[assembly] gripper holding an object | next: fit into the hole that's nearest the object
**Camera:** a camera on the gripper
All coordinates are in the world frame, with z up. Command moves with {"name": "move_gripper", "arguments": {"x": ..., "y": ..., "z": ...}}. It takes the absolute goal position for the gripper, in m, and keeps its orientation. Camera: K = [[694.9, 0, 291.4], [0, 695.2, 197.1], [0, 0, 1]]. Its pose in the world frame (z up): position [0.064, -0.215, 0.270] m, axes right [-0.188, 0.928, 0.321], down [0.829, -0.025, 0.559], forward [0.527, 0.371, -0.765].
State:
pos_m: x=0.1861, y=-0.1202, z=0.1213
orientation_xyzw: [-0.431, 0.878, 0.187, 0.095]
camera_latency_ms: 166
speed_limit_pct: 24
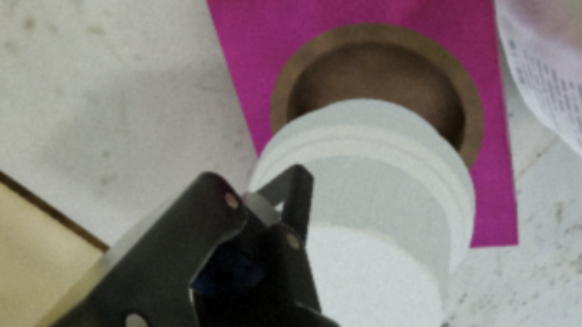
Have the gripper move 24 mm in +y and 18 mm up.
{"name": "move_gripper", "arguments": {"x": 0.1861, "y": -0.0962, "z": 0.1393}}
